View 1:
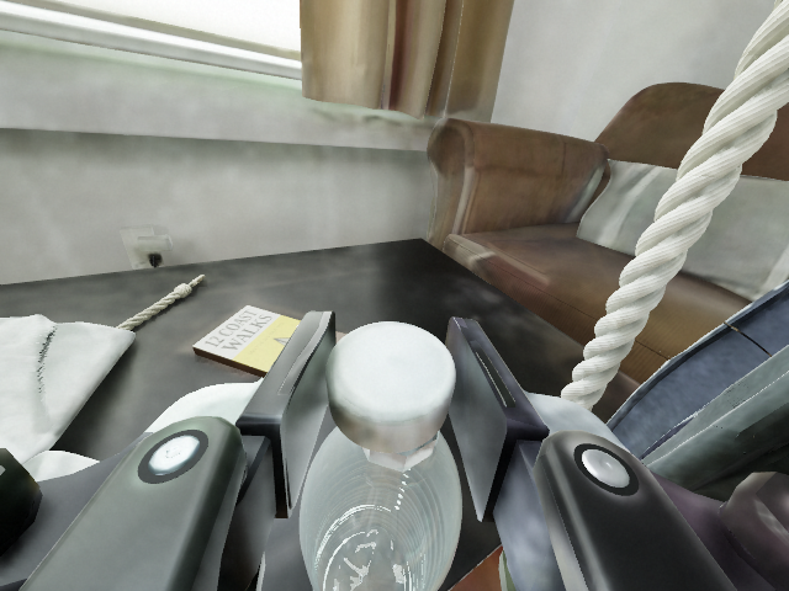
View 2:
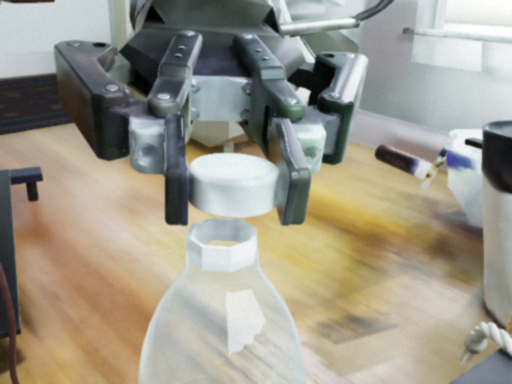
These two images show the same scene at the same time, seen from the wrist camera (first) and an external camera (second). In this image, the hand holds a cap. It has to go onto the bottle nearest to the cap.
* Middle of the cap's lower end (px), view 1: (389, 392)
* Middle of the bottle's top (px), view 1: (398, 410)
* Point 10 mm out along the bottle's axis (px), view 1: (403, 387)
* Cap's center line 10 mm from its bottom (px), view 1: (390, 365)
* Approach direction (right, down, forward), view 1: [-0.11, 0.83, 0.55]
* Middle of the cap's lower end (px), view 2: (232, 199)
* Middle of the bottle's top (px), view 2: (222, 232)
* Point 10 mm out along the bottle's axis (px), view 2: (222, 204)
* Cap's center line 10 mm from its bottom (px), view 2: (234, 171)
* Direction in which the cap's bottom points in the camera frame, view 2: [-0.08, 0.93, 0.36]
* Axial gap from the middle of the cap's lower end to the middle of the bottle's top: 10.6 mm
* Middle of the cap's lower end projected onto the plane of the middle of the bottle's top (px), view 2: (232, 228)
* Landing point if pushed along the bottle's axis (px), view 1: (385, 417)

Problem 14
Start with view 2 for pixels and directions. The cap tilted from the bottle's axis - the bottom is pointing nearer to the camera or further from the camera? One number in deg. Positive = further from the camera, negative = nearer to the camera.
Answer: -1

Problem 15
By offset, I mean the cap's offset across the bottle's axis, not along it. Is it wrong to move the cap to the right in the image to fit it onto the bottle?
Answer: Yes

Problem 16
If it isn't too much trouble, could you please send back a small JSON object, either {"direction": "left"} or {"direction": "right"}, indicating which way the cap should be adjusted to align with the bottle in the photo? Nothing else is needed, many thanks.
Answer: {"direction": "left"}

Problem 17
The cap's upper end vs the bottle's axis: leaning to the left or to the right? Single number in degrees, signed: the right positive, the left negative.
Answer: +3

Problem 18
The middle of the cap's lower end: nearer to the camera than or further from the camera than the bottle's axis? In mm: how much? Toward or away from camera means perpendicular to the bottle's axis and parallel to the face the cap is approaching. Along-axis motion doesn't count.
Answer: 2.7 mm further

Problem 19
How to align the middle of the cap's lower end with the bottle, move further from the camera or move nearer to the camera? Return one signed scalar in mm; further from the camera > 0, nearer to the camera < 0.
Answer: -2.7
